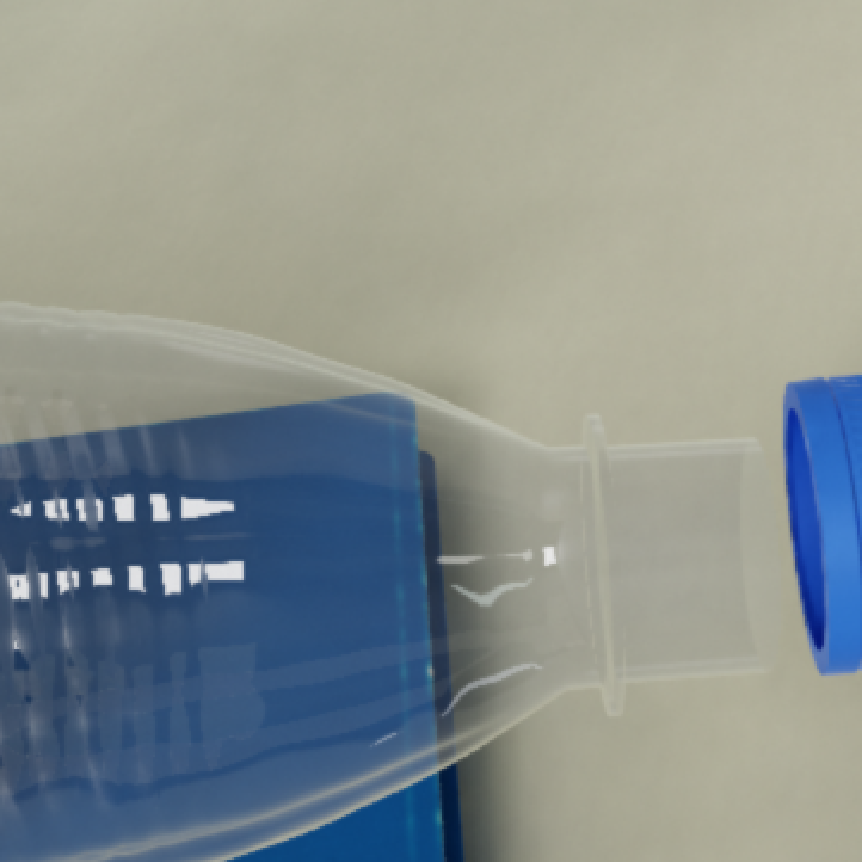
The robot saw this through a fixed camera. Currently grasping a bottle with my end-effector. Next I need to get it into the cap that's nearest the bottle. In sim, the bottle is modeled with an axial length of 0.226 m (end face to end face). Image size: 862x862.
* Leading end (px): (759, 555)
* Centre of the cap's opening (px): (805, 530)
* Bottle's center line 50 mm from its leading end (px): (285, 589)
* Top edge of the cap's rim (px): (790, 407)
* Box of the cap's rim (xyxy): [786, 407, 825, 651]
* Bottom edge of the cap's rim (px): (819, 651)
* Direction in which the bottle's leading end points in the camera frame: [0.99, -0.09, 0.14]
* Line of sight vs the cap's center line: 83.8°
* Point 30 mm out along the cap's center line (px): (526, 565)
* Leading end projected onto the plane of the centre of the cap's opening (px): (806, 549)

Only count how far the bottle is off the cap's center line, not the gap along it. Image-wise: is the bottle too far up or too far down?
Too far down

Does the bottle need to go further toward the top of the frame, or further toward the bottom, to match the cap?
Further toward the top

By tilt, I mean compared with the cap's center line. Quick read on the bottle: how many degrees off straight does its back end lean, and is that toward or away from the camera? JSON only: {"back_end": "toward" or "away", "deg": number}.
{"back_end": "toward", "deg": 4.6}

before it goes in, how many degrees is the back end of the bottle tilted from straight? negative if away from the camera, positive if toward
+4.6°

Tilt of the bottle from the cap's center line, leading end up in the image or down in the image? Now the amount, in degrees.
Down, 3.1°

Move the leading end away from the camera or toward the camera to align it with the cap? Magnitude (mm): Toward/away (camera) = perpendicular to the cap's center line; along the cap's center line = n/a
Hard to tell from this view: somewhere between 8.0 mm toward and 2.0 mm away. I'd look again from closer, or from another side.
